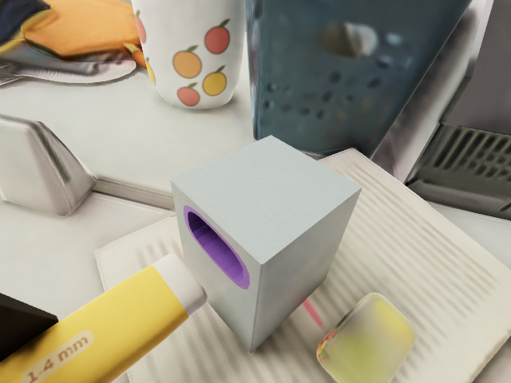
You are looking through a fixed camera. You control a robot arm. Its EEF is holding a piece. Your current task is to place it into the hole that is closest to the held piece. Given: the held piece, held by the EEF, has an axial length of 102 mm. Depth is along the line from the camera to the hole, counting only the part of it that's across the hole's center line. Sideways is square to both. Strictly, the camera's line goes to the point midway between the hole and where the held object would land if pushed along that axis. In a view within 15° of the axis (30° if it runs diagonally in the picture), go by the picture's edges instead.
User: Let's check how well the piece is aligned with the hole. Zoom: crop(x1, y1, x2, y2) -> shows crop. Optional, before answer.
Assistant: crop(0, 83, 300, 383)
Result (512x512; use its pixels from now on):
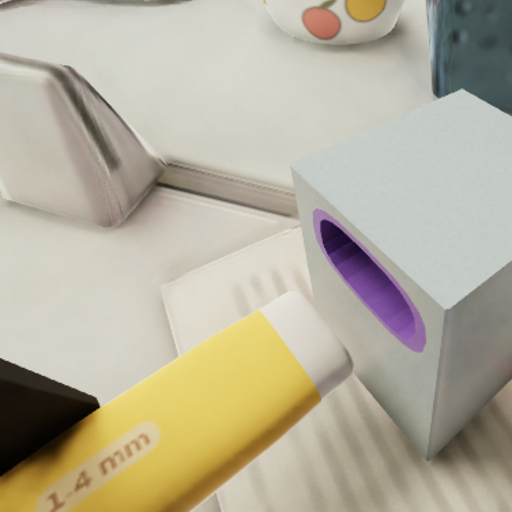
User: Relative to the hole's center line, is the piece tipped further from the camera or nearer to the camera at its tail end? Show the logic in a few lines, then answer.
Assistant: If it were straight, the piece would be seen about 76° from end-on
It's seen about 80° from end-on
Its tail end leans 80 - 76 = 4° further from the camera, so its leading end points nearer to the camera
Final answer: Further
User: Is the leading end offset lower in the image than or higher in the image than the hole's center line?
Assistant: Lower
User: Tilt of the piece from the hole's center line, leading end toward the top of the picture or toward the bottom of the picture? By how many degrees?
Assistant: 2° up
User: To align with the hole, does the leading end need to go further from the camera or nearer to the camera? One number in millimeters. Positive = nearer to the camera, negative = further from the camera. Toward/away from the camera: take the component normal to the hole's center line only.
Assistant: 18.8
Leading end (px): (324, 327)
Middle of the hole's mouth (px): (364, 277)
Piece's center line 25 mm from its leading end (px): (222, 401)
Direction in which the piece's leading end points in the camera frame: [0.73, -0.46, 0.50]
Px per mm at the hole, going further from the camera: 1.7
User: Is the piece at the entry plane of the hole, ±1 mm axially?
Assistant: No
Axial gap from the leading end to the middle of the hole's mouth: 7.6 mm
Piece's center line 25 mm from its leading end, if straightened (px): (220, 397)
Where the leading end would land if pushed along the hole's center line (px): (351, 309)
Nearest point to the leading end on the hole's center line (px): (333, 296)
